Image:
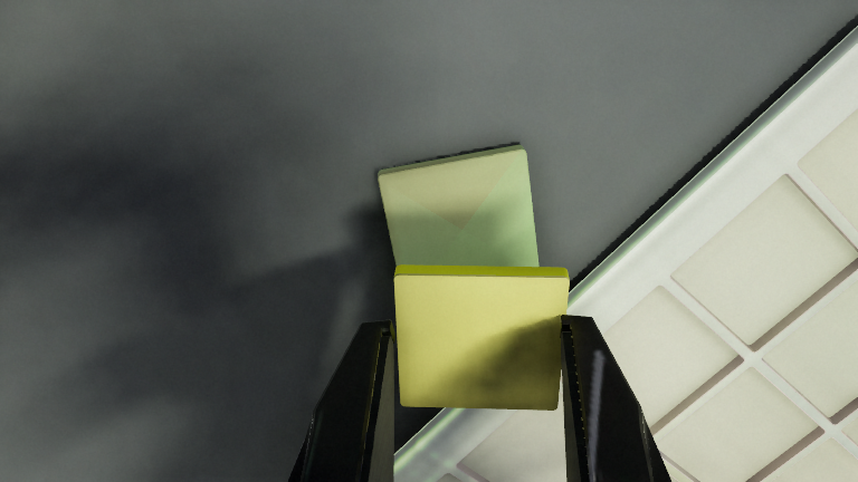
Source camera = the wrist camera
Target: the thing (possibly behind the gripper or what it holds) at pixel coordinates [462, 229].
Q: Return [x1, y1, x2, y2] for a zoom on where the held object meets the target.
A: [240, 22, 700, 482]
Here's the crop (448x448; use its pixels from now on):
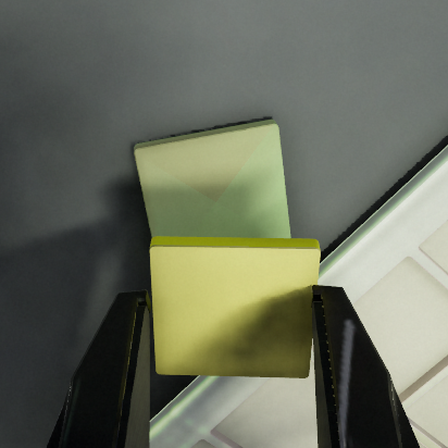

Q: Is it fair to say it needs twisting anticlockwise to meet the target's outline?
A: Yes

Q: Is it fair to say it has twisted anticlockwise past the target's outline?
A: No

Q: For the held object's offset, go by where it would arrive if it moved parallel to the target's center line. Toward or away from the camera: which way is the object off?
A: Away from the camera

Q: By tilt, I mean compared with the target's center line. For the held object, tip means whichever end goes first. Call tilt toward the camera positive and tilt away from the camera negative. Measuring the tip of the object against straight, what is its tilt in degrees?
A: +2.3°

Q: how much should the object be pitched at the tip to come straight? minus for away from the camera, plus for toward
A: -2.3°

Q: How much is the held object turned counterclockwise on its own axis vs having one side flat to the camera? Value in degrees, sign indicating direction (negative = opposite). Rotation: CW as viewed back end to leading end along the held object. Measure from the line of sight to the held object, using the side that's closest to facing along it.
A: -1.0

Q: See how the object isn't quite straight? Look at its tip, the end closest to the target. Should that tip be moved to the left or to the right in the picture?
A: Left
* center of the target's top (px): (216, 202)
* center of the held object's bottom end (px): (233, 304)
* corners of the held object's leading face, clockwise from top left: (151, 235), (319, 238), (307, 366), (157, 362)
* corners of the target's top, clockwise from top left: (132, 149), (278, 122), (293, 250), (158, 274)
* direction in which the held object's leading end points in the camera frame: [0.06, -0.50, 0.87]
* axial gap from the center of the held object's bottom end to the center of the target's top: 20.8 mm
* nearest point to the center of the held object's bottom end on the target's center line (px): (230, 255)
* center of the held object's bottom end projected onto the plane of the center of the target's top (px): (218, 245)
